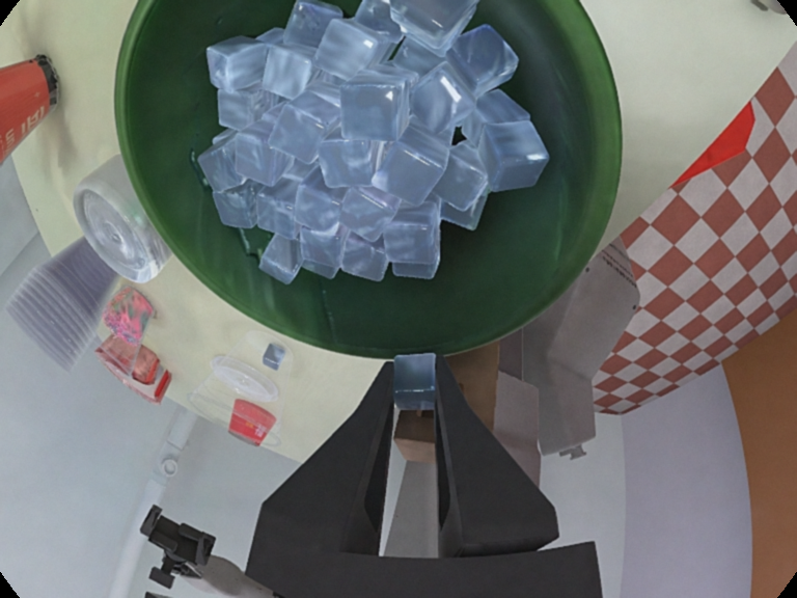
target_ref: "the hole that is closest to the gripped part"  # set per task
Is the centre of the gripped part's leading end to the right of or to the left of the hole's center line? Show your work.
Leading end at (420, 392), hole at (441, 399)
Gap along the axis ≈ 9.1 mm
Pushed straight in, it lands at (422, 401)
Its miss has a component of 18.7 px left
Scale that way ≈ 2.24 px/mm
Offset = 18.7 / 2.24 = 8.3 mm
Answer: left
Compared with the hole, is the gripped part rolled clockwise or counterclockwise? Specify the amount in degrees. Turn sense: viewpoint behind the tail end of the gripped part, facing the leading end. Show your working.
Across its leading end, its midline runs from (398, 392) to (441, 391)
Matched to the hole, that would run from (399, 389) to (441, 394)
So it's rolled about 9° counterclockwise
Answer: 9 degrees counterclockwise
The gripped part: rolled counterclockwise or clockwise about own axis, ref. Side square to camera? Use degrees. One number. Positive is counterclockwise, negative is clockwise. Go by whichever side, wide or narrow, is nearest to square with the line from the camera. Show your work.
Across its leading end, its midline runs from (398, 392) to (441, 391)
Square to the camera, that would run from (399, 398) to (440, 385)
So it's rolled about 18° clockwise
Answer: -18
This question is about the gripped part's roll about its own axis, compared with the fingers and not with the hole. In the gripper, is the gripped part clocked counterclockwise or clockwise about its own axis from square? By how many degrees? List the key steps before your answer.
Across its leading end, its midline runs from (398, 392) to (441, 391)
Square in the fingers, that would run from (398, 393) to (441, 390)
So it's rolled about 1° clockwise
Answer: 1 degree clockwise
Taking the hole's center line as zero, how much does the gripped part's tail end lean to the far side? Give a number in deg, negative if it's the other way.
-1
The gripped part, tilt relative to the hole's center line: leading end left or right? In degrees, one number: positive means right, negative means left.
2
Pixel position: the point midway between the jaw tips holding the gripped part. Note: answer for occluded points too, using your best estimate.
(414, 368)
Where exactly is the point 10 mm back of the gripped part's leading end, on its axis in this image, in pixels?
(416, 381)
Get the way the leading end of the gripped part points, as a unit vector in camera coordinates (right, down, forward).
[0.20, 0.67, 0.72]
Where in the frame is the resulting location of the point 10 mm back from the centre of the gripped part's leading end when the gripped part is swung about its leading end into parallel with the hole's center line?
(417, 380)
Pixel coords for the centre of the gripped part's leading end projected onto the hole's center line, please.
(439, 390)
